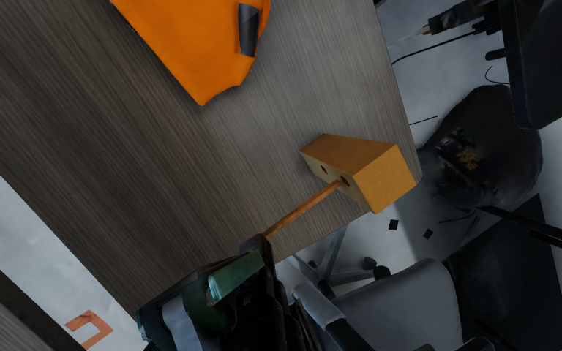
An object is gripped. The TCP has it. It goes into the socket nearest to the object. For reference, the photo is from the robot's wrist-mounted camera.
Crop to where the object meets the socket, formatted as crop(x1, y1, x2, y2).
crop(280, 140, 380, 240)
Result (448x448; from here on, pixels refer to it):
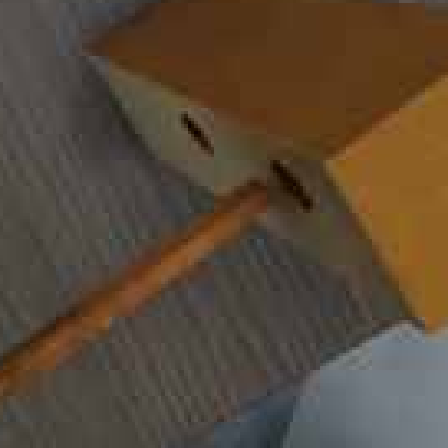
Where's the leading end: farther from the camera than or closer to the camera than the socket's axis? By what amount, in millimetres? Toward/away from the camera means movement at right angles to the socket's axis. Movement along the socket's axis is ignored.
Unclear from this view: probably between 3.0 mm closer and 9.0 mm farther. A closer look or another angle would help.
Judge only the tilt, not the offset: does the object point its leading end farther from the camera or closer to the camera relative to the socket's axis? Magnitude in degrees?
Farther, 3.4 degrees
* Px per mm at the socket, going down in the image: 5.5
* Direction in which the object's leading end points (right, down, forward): [0.81, -0.58, 0.08]
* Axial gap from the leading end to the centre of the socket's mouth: 3.5 mm
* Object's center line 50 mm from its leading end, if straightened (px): [48, 347]
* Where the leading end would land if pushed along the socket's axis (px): [280, 178]
